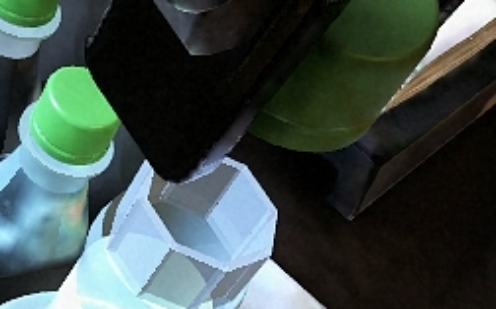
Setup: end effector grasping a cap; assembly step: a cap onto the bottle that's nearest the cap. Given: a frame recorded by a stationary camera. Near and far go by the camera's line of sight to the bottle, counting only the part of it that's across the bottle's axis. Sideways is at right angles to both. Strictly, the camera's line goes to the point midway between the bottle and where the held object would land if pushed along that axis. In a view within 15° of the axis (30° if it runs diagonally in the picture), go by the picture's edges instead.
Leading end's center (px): (281, 66)
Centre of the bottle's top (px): (209, 204)
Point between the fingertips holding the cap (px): (227, 91)
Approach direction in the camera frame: [-0.38, 0.45, 0.81]
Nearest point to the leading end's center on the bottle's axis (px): (280, 105)

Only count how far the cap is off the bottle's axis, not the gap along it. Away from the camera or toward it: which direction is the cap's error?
Away from the camera.

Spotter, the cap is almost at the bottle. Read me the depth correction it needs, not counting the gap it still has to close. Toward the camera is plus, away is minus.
+7 mm

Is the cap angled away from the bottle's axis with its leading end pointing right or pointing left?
Right

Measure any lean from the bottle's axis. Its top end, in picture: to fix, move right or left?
right

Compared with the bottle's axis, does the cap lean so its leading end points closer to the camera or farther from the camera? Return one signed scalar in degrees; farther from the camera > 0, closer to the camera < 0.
3
